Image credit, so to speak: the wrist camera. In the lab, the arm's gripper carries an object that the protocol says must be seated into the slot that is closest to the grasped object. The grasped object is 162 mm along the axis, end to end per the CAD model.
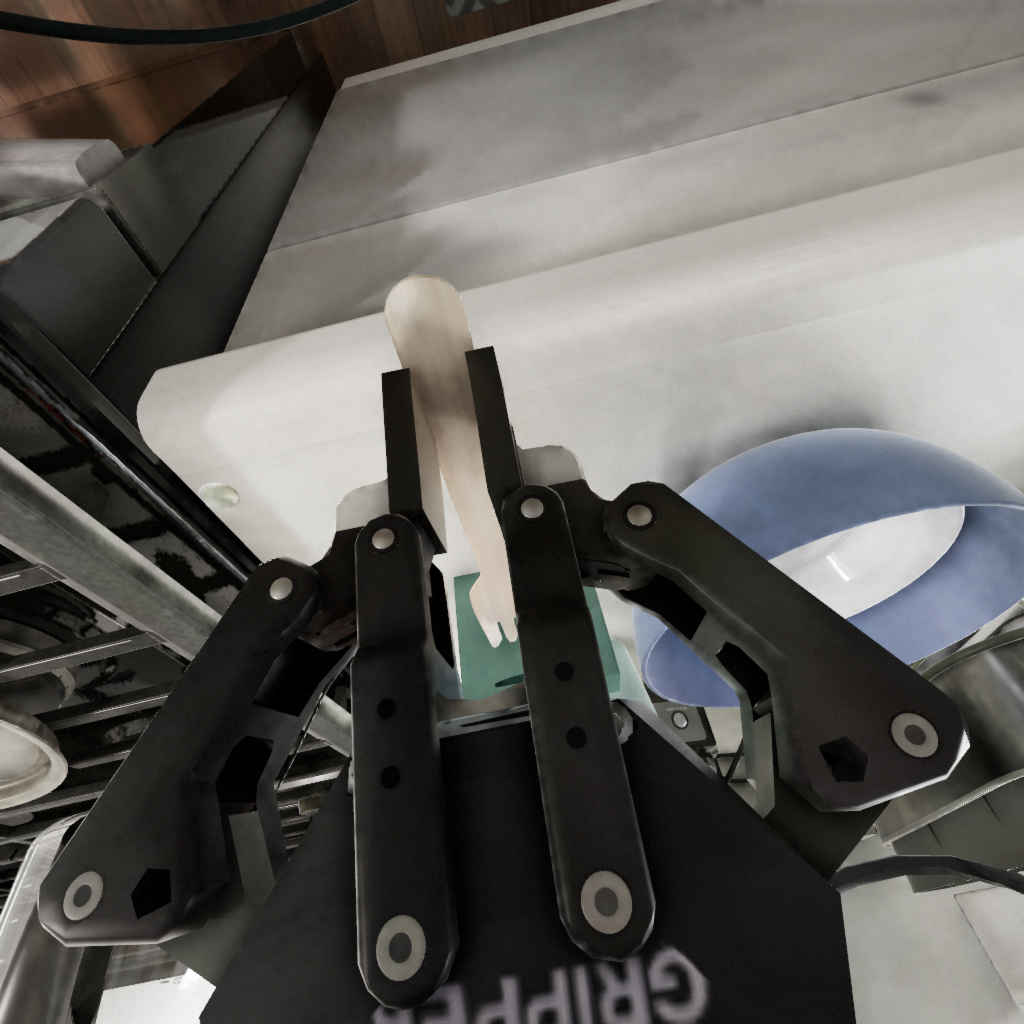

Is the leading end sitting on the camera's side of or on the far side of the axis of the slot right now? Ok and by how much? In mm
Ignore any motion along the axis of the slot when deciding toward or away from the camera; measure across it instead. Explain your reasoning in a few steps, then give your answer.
Leading end at (520,639), slot at (524,677)
Gap along the axis ≈ 16.3 mm
Pushed straight in, it lands at (525,655)
Its miss has a component of 20.5 px away from the camera
Scale that way ≈ 2.08 px/mm
Offset = 20.5 / 2.08 = 9.9 mm
So: Far side, 9.9 mm
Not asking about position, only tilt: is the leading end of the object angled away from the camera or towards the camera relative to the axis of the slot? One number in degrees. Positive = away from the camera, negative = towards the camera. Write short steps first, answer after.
Leading end at (520,639)
50 mm back along its center line: (502,577)
If it were straight, that would be at (502,577)
The difference has a component of 0.5 px towards the camera
At about 2.27 px/mm, that's 0.5 / 2.27 = 0.2 mm
Its tail end leans asin(0.2 / 50) = 0° that way
So: 0
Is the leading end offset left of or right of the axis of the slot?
Right
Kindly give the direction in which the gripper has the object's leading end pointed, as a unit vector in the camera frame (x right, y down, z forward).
[0.15, 0.64, 0.75]
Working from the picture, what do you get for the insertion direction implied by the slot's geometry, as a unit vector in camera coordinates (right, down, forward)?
[0.15, 0.64, 0.75]
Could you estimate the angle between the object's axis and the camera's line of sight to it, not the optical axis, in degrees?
27°
